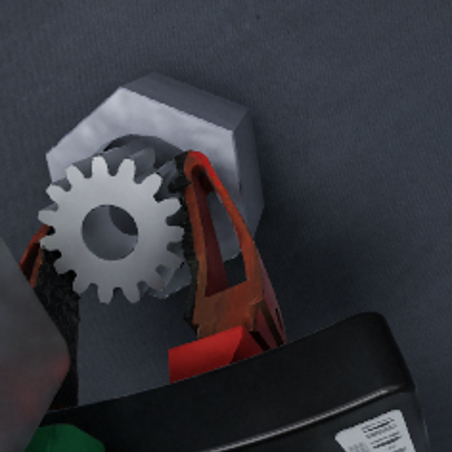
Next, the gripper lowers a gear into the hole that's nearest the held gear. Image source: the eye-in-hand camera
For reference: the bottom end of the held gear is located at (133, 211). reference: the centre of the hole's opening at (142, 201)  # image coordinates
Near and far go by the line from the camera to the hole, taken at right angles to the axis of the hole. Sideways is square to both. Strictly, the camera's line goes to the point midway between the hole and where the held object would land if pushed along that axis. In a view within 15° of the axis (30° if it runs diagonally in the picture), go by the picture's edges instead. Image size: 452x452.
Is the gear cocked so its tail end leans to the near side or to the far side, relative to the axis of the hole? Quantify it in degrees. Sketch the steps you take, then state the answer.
Leading end at (133, 211)
20 mm back along its center line: (114, 228)
If it were straight, that would be at (107, 238)
The difference has a component of 12.0 px to the near side
At about 2.96 px/mm, that's 12.0 / 2.96 = 4.1 mm
Its tail end leans asin(4.1 / 20) = 12° that way, so its leading end points to the far side
=> 12 deg to the near side
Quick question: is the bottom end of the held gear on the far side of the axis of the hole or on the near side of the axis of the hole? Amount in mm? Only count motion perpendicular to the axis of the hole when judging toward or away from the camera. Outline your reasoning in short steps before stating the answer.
Leading end at (133, 211), hole at (142, 201)
Gap along the axis ≈ 4.5 mm
Pushed straight in, it lands at (138, 206)
Its miss has a component of 7.0 px to the far side
Scale that way ≈ 2.72 px/mm
Offset = 7.0 / 2.72 = 2.6 mm
=> 2.6 mm to the far side
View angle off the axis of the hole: 30 deg
